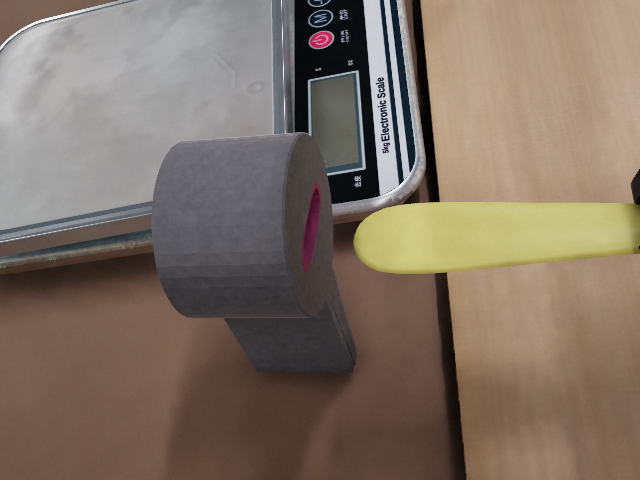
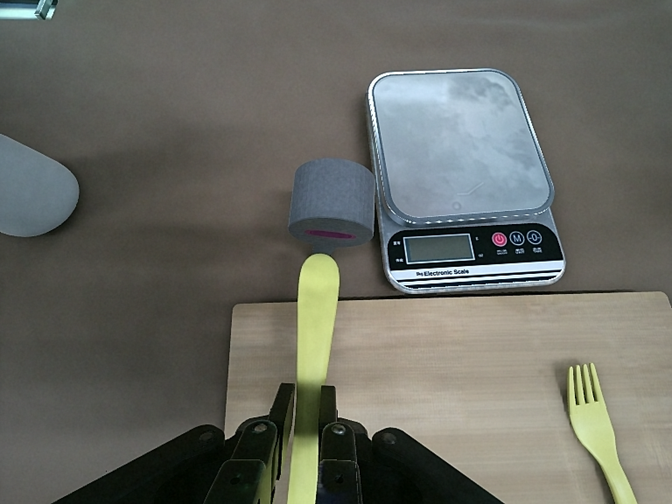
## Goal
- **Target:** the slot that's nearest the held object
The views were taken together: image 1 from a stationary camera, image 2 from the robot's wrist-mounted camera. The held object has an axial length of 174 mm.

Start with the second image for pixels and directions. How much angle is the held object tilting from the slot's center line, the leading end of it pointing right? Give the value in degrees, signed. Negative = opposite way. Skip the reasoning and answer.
0.4
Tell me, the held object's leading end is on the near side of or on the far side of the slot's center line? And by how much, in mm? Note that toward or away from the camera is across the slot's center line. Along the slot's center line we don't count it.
2 mm to the far side
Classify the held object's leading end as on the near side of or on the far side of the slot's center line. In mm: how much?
2 mm to the far side
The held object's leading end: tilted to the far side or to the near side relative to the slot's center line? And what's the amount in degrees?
0.9° to the far side
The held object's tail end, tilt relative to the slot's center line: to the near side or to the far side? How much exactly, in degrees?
0.9° to the near side
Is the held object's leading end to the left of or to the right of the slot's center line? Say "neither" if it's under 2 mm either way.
left
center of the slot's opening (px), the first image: [312, 224]
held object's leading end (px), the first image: [354, 239]
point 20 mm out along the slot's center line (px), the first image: [383, 222]
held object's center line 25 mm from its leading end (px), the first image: [446, 236]
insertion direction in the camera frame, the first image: [-0.97, 0.03, 0.25]
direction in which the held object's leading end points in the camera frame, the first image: [-0.96, 0.04, 0.27]
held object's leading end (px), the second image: [321, 253]
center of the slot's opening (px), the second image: [330, 234]
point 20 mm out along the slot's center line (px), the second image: [328, 266]
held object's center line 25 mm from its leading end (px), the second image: [317, 295]
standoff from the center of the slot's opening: 12 mm
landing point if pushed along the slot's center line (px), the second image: [323, 234]
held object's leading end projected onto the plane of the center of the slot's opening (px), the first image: [311, 241]
